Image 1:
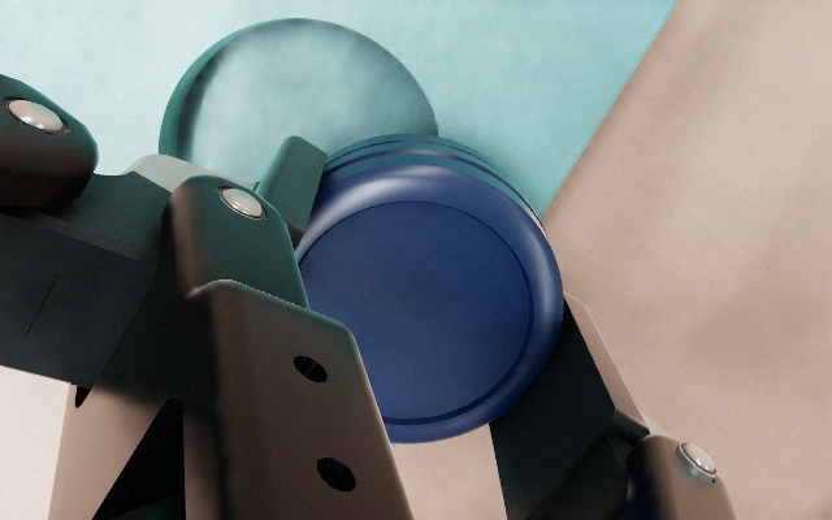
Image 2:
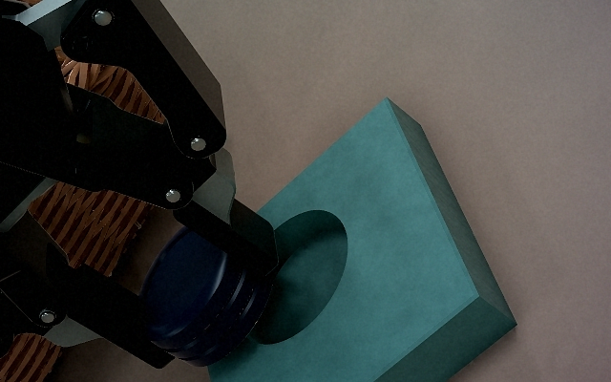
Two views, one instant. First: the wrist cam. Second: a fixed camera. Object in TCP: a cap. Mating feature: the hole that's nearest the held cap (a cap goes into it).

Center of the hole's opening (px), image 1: (302, 166)

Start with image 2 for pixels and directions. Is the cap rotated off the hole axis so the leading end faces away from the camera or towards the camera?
Towards

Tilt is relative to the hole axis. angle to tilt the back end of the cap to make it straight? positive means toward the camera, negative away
+5.1°
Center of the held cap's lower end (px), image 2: (227, 303)
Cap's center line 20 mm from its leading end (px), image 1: (409, 319)
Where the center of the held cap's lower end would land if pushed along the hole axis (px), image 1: (406, 259)
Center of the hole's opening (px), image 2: (290, 275)
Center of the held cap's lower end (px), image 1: (406, 266)
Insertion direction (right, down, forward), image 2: [0.66, 0.49, 0.57]

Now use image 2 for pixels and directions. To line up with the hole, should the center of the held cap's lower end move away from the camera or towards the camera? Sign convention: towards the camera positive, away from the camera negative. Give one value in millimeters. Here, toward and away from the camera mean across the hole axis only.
15

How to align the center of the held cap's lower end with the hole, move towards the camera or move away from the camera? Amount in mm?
Towards, 15 mm
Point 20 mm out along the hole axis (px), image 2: (246, 245)
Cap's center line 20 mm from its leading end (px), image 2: (179, 273)
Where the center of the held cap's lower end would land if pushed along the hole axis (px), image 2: (235, 308)
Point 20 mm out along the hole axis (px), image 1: (286, 192)

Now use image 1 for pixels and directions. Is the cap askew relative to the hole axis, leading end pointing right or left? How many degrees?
Left, 0.2°
